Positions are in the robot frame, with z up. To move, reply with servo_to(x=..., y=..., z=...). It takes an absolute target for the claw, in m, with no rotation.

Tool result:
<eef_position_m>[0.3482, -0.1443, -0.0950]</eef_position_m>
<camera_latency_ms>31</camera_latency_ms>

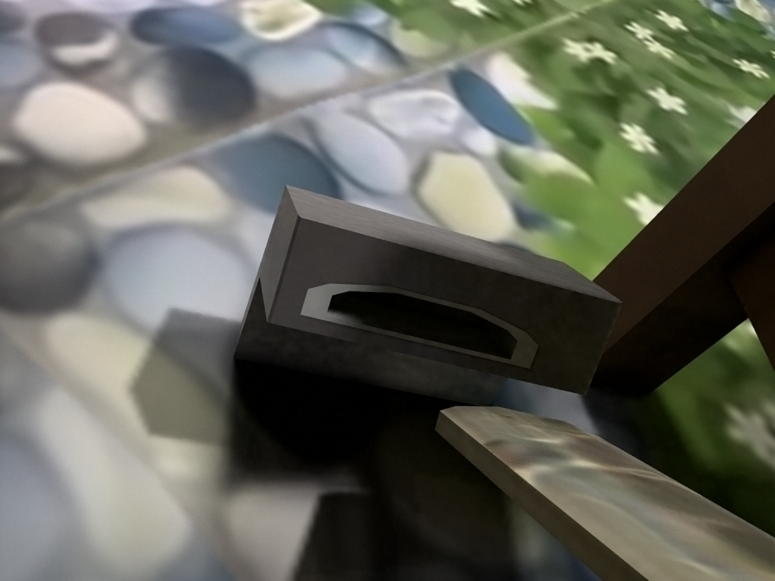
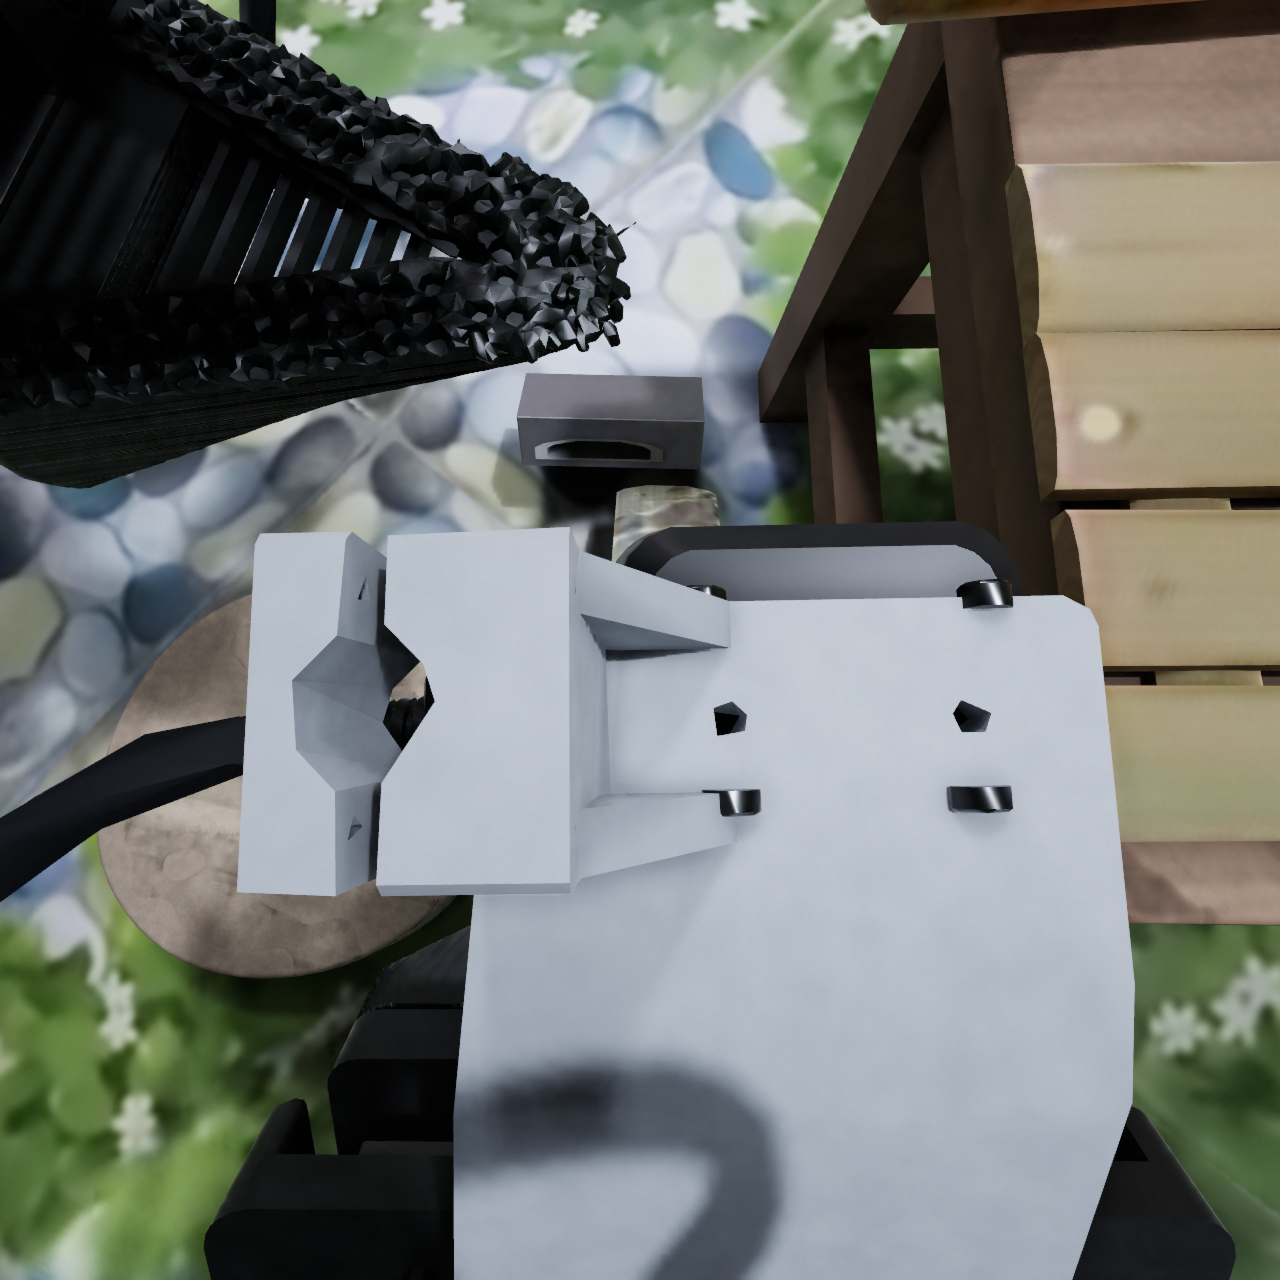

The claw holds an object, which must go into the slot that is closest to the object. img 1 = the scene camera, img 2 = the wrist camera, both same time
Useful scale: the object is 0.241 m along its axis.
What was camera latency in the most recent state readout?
31 ms
